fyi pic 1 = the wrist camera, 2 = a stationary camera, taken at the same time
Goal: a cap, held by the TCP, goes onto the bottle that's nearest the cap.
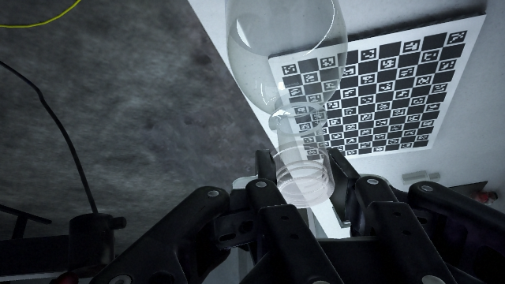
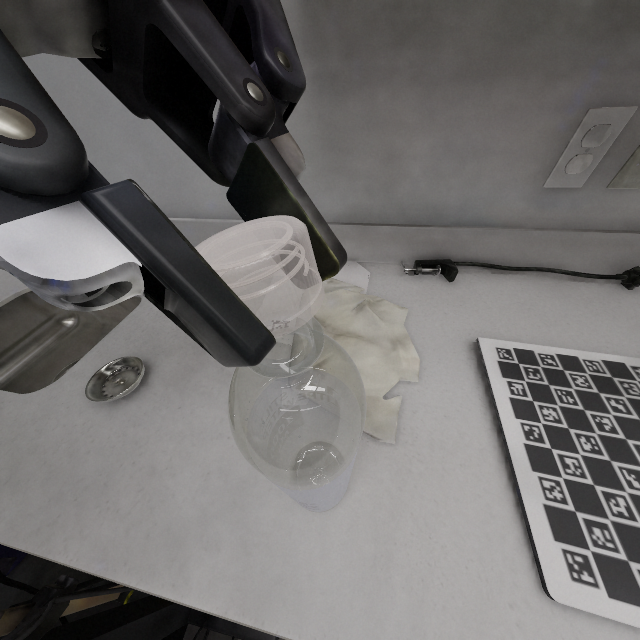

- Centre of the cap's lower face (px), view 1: (297, 160)
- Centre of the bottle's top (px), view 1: (298, 124)
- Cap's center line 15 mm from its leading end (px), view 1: (301, 185)
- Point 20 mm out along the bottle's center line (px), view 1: (303, 157)
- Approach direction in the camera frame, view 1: [-0.06, -0.87, 0.49]
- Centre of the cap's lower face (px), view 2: (272, 302)
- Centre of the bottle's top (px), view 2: (282, 336)
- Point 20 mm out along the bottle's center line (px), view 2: (270, 294)
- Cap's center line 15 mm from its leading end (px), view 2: (251, 256)
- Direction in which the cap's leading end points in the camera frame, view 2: [0.22, 0.72, 0.66]
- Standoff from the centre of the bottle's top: 19.9 mm
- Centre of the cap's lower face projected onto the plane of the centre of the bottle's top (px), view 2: (284, 344)
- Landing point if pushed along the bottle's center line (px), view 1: (292, 127)
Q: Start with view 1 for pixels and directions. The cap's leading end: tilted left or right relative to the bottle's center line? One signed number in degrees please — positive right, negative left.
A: -0.9
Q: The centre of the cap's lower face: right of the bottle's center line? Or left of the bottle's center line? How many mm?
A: Left, 3.2 mm
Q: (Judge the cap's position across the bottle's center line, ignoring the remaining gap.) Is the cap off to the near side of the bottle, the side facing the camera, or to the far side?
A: far
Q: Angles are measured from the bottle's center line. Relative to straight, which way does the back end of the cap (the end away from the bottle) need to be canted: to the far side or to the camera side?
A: Far side
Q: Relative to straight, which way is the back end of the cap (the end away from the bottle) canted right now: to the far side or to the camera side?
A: Camera side
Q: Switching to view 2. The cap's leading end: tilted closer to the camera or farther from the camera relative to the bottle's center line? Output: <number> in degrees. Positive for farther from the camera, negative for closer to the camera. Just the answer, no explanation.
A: -7.0
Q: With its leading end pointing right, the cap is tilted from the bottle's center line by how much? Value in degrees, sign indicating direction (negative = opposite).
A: 8.1
